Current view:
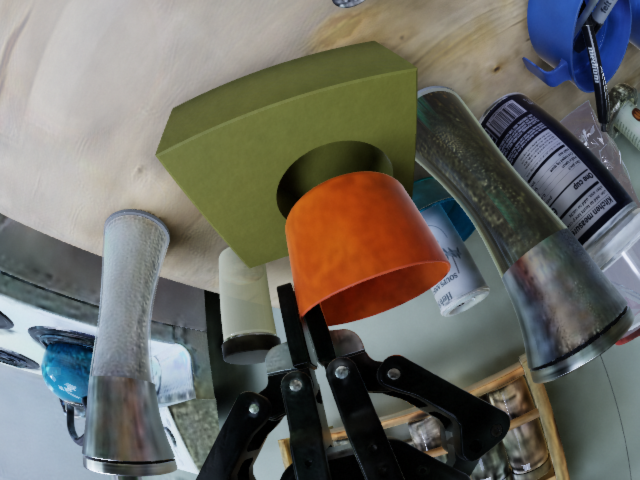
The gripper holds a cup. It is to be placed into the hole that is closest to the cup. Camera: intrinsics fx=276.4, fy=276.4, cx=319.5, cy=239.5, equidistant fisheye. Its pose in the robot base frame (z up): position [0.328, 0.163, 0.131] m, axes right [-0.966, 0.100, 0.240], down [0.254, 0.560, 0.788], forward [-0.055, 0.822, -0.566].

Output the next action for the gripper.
Swing the cup's rear end 6° towards the camera, pivoting on its leading end. Move the cup 3.6 mm away from the camera. Then guide it straight in.
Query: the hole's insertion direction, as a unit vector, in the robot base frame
[0.00, 0.00, -1.00]
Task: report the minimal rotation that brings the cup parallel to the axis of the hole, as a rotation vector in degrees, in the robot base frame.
[6, 1, 0]
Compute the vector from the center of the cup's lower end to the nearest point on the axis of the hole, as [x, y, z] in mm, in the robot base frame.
[-1.0, 3.4, 0.0]
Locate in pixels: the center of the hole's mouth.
(337, 191)
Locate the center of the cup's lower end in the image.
(344, 210)
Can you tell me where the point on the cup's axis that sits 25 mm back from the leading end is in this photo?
(360, 251)
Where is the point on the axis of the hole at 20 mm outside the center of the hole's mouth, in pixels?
(347, 217)
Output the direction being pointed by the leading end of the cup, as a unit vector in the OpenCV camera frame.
[-0.27, -0.84, 0.47]
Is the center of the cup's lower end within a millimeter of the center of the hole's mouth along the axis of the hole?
no
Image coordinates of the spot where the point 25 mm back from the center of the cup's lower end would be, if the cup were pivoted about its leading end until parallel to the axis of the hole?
(359, 248)
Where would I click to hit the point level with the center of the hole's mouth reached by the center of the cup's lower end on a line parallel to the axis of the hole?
(335, 187)
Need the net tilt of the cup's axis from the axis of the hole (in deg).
6
